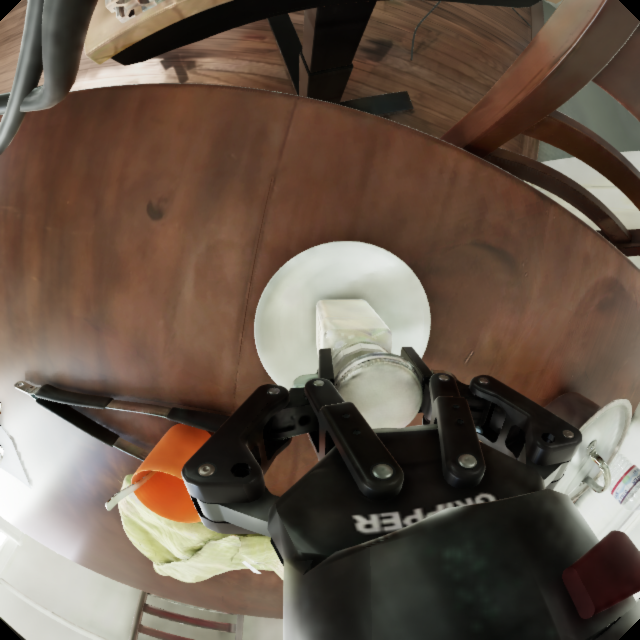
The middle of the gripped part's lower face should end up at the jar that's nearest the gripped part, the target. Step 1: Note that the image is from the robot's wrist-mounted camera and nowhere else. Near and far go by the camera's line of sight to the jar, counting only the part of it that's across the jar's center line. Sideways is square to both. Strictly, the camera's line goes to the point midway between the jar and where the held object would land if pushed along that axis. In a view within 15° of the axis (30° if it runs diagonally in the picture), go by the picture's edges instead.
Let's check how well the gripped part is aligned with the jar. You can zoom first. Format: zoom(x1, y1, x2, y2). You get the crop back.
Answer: zoom(300, 310, 440, 450)
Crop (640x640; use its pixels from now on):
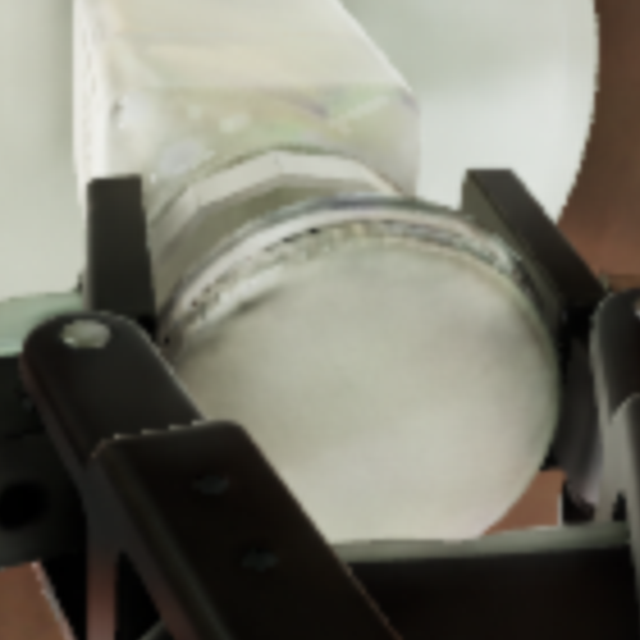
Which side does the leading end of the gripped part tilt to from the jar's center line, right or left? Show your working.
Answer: Leading end at [345, 378]
10 mm back along its center line: [362, 431]
If it were straight, that would be at [367, 429]
The difference has a component of 5.9 px left
At about 10.01 px/mm, that's 5.9 / 10.01 = 0.6 mm
Its rear end leans asin(0.6 / 10) = 3° that way, so its leading end points right
Answer: Right
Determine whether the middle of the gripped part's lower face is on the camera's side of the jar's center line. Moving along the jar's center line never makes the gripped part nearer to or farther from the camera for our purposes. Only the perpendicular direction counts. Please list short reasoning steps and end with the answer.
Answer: Leading end at [345, 378], jar at [293, 322]
Gap along the axis ≈ 17.4 mm
Pushed straight on, it lands at [312, 301]
Its miss has a component of 11.5 px towards the camera
Scale that way ≈ 7.2 px/mm
Offset = 11.5 / 7.2 = 1.6 mm
Answer: Yes
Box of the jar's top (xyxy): [132, 174, 447, 454]
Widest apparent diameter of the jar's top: 322 px
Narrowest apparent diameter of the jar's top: 271 px
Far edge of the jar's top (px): [343, 440]
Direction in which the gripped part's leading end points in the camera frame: [0.00, -0.32, 0.95]
